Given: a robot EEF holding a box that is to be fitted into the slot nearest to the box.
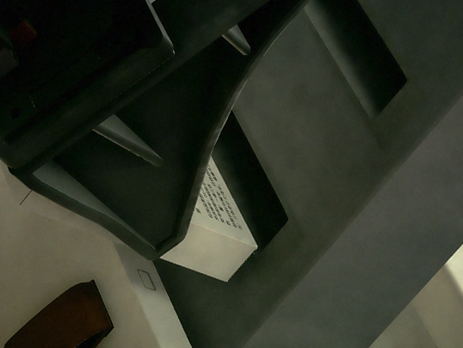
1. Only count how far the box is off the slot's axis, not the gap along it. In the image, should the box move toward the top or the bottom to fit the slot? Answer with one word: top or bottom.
top

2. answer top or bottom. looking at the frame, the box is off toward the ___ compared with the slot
bottom

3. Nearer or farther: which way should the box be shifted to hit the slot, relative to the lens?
Nearer

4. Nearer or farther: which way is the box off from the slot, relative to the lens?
Farther

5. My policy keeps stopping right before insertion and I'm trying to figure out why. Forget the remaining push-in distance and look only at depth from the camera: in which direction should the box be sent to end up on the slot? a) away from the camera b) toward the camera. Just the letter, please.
b
